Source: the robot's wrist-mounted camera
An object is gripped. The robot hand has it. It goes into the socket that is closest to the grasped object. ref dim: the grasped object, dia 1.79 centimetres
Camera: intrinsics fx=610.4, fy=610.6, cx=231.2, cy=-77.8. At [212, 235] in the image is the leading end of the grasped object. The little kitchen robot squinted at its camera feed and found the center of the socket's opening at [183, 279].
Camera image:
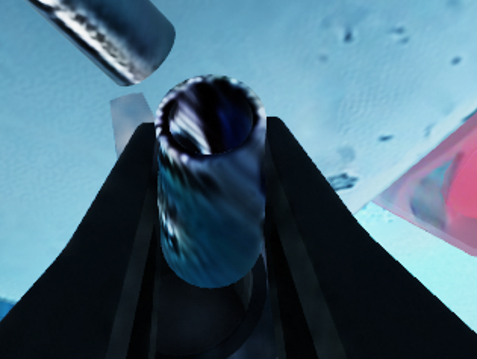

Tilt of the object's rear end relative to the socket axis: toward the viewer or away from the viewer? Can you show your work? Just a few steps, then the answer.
Leading end at [212, 235]
30 mm back along its center line: [210, 126]
If it were straight, that would be at [210, 114]
The difference has a component of 12.0 px toward the viewer
At about 5.17 px/mm, that's 12.0 / 5.17 = 2.3 mm
Its rear end leans asin(2.3 / 30) = 4° that way, so its leading end points away from the viewer
Answer: toward

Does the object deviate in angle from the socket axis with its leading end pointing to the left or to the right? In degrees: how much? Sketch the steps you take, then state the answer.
Leading end at [212, 235]
30 mm back along its center line: [210, 126]
If it were straight, that would be at [210, 114]
The difference has a component of 0.5 px to the left
At about 6.64 px/mm, that's 0.5 / 6.64 = 0.1 mm
Its rear end leans asin(0.1 / 30) = 0° that way
Answer: 0°

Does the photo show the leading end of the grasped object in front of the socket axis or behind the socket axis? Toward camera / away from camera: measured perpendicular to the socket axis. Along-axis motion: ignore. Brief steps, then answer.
Leading end at [212, 235], socket at [183, 279]
Gap along the axis ≈ 3.0 mm
Pushed straight in, it lands at [212, 245]
Its miss has a component of 31.7 px away from the viewer
Scale that way ≈ 5.59 px/mm
Offset = 31.7 / 5.59 = 5.7 mm
Answer: behind
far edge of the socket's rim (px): [183, 216]
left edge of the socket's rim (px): [114, 284]
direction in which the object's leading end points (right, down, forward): [-0.01, 0.83, 0.56]
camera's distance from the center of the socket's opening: 12.1 cm
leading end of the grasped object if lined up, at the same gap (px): [183, 269]
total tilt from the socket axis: 4°
